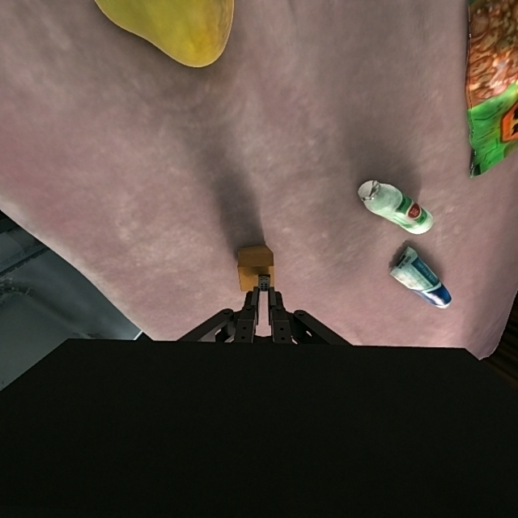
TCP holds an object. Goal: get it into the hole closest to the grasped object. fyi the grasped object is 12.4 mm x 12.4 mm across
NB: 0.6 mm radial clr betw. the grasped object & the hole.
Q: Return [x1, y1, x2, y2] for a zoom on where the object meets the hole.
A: [220, 240, 320, 340]
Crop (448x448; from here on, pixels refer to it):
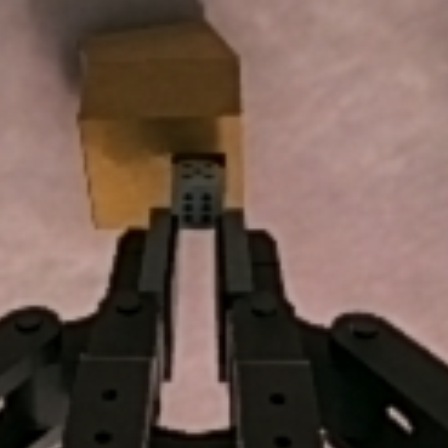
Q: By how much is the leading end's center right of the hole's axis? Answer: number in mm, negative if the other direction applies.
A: -0.1
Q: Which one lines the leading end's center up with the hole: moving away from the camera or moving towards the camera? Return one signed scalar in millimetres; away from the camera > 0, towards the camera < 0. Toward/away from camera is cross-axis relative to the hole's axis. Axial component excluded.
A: -0.2
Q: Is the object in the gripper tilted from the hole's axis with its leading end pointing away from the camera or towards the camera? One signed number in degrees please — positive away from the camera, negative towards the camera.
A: +15
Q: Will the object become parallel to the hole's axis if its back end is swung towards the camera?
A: No
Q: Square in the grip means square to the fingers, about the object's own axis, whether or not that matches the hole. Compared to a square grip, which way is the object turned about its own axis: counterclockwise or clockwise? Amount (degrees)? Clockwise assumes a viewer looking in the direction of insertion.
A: Clockwise, 1°
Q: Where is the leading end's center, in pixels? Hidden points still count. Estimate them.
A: (198, 183)
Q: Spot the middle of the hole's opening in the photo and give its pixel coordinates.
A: (198, 173)
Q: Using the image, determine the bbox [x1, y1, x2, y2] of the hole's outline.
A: [168, 151, 227, 194]
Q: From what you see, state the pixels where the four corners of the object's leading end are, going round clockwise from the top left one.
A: (172, 159), (224, 160), (223, 206), (172, 205)
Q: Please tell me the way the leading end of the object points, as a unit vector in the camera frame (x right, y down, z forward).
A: [0.04, -0.35, 0.94]
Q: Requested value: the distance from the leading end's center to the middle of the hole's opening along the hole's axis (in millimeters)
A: 3.5 mm
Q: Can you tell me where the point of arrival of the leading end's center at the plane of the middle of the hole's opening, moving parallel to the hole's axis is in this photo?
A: (198, 173)
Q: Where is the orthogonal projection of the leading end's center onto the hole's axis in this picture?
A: (198, 182)
